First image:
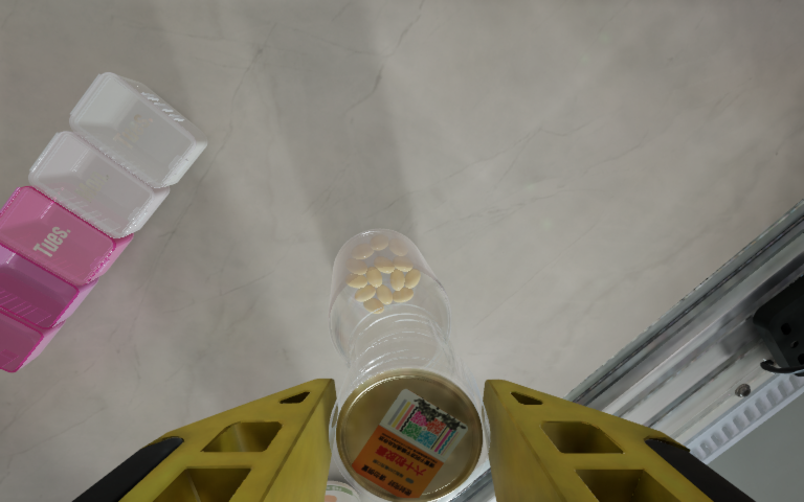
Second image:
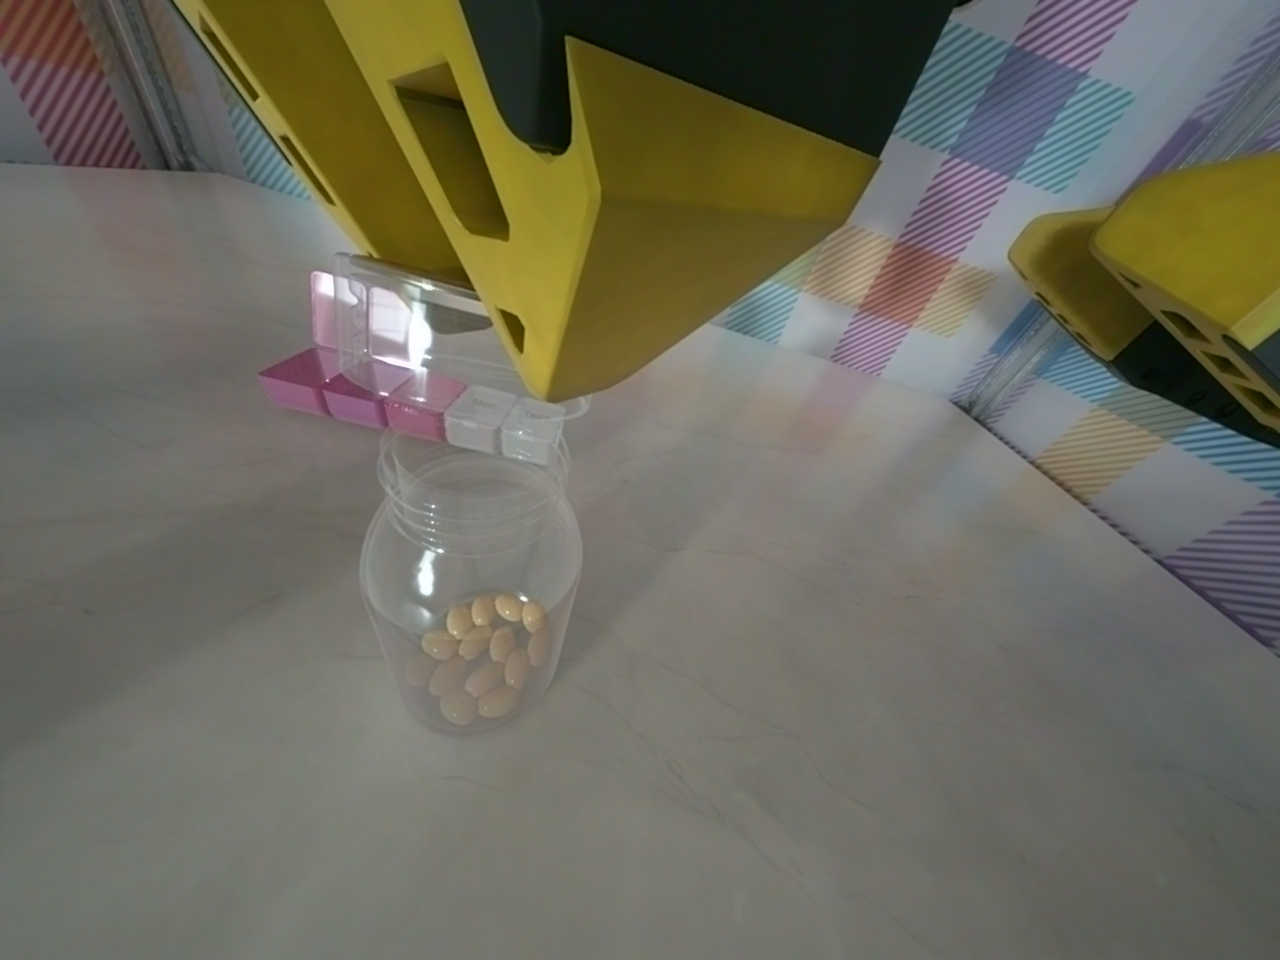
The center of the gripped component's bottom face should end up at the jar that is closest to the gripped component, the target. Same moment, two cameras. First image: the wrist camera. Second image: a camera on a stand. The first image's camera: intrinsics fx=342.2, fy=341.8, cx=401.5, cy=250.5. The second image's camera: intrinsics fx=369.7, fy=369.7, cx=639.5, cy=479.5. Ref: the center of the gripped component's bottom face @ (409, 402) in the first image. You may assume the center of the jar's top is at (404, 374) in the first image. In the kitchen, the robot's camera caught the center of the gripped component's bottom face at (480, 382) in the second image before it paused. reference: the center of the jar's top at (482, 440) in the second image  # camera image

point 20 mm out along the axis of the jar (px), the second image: (481, 340)
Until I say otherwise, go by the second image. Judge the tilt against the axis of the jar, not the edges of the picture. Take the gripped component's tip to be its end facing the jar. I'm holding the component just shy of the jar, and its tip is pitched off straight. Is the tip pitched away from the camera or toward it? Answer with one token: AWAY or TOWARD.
TOWARD
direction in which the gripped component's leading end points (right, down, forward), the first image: [0.04, -0.13, 0.99]
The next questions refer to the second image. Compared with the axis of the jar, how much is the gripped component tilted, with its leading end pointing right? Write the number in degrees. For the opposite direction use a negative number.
-5
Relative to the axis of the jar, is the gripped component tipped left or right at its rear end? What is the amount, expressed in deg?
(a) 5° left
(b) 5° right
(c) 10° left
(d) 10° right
b
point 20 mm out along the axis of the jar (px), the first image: (416, 423)
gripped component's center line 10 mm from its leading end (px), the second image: (485, 323)
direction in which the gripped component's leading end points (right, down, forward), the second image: [-0.25, 0.88, 0.39]
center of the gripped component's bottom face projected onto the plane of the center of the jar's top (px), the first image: (403, 374)
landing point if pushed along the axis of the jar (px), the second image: (480, 439)
